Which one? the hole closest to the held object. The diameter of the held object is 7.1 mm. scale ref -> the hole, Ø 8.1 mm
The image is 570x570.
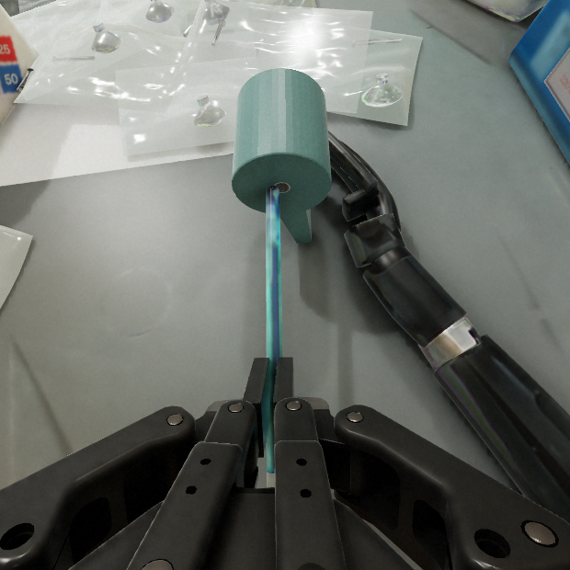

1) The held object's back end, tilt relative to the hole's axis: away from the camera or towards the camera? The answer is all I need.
away

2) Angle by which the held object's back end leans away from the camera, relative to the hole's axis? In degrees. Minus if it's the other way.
5

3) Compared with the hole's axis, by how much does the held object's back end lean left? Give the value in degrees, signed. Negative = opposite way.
-1

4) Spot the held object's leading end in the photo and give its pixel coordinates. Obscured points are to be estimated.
(272, 188)

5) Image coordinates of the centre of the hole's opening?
(281, 187)

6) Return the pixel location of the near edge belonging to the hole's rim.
(281, 183)

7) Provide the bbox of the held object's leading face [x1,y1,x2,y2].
[266, 184, 279, 191]

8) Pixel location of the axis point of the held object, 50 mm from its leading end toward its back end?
(273, 278)

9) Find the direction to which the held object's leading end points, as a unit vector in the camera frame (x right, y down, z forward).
[-0.01, -0.94, 0.34]

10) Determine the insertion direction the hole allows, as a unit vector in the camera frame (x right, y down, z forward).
[0.00, -0.91, 0.42]

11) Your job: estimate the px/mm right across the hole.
1.9

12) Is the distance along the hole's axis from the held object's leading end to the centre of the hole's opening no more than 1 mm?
yes

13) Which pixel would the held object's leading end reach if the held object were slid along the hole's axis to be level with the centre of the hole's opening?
(272, 187)

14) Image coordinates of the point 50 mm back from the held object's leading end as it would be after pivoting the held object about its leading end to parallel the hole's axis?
(272, 275)

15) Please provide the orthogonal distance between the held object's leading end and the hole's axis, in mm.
5 mm
